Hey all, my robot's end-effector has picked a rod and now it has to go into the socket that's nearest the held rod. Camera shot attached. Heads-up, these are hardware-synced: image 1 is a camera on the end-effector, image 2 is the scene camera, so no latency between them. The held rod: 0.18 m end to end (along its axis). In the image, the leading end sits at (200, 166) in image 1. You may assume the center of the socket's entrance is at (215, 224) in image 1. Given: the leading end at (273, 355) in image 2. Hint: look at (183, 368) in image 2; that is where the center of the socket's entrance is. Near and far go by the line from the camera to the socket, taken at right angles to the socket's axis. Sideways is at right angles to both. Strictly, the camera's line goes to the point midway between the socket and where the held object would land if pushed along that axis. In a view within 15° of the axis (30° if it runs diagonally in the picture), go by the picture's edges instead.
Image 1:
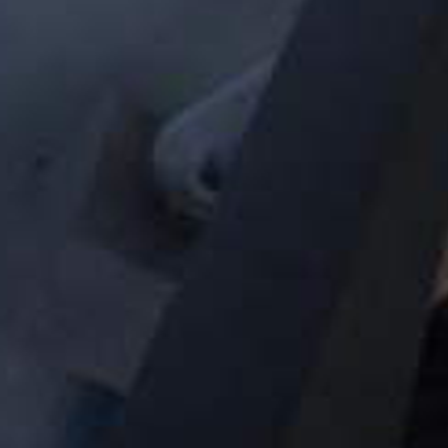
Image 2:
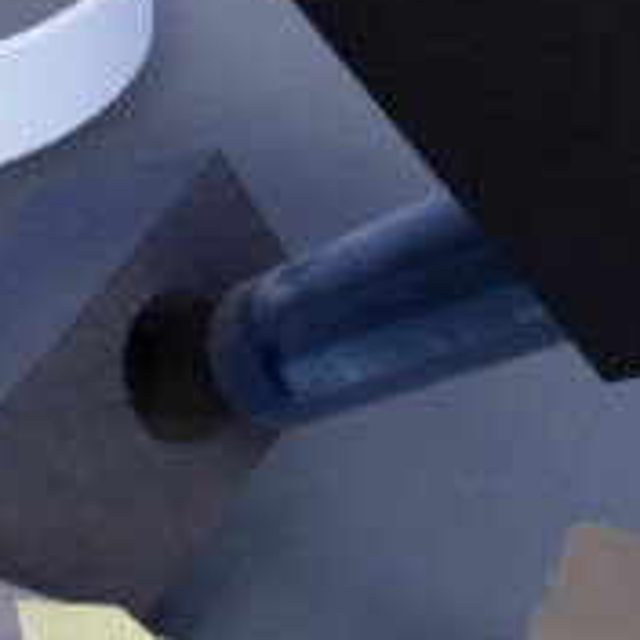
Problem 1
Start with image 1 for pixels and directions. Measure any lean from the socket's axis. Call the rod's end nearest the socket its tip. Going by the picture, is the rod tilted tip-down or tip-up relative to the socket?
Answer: tip-up
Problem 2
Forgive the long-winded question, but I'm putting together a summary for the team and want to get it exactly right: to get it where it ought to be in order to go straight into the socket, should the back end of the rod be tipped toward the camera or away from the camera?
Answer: Away
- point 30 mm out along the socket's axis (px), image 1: (357, 104)
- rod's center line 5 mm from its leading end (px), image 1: (220, 155)
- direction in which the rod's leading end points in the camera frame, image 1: [-0.50, 0.31, 0.81]
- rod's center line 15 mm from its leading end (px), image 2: (380, 313)
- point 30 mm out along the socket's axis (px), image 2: (466, 346)
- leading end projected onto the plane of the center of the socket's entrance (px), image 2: (238, 358)
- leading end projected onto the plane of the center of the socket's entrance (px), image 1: (182, 182)
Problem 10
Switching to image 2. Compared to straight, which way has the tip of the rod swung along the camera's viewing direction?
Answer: Away from the camera
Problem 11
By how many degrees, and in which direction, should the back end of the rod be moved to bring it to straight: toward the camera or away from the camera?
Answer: 10.7°, away from the camera
